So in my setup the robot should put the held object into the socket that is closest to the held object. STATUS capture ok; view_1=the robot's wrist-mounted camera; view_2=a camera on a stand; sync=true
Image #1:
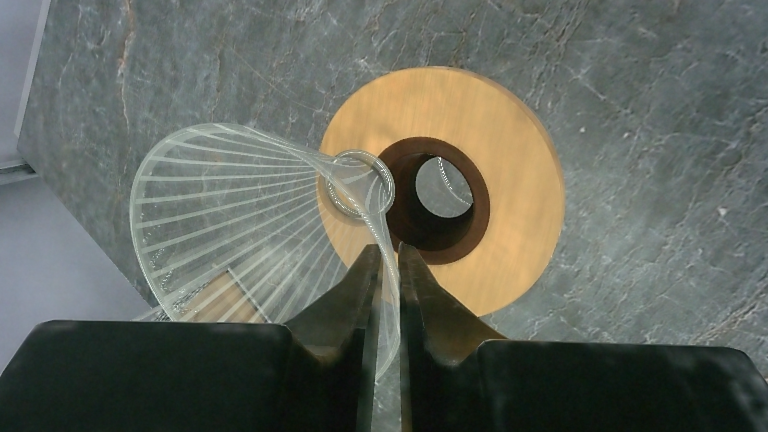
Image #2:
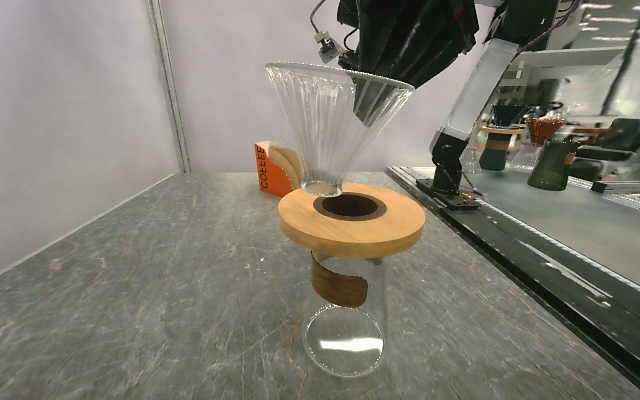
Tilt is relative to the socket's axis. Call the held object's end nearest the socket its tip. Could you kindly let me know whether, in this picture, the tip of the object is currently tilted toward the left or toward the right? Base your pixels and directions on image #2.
The tip is tilted toward the left.

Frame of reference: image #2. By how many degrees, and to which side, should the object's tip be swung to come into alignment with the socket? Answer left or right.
8 degrees, right

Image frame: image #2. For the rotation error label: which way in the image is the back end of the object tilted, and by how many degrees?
Right, 8°

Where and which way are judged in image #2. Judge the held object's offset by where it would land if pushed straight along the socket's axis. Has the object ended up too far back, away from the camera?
No

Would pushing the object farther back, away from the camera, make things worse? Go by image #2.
No

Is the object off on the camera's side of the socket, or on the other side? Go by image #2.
the camera's side

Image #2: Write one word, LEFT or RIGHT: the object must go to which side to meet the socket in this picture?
RIGHT

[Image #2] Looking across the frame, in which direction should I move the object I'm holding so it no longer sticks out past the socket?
To the right.
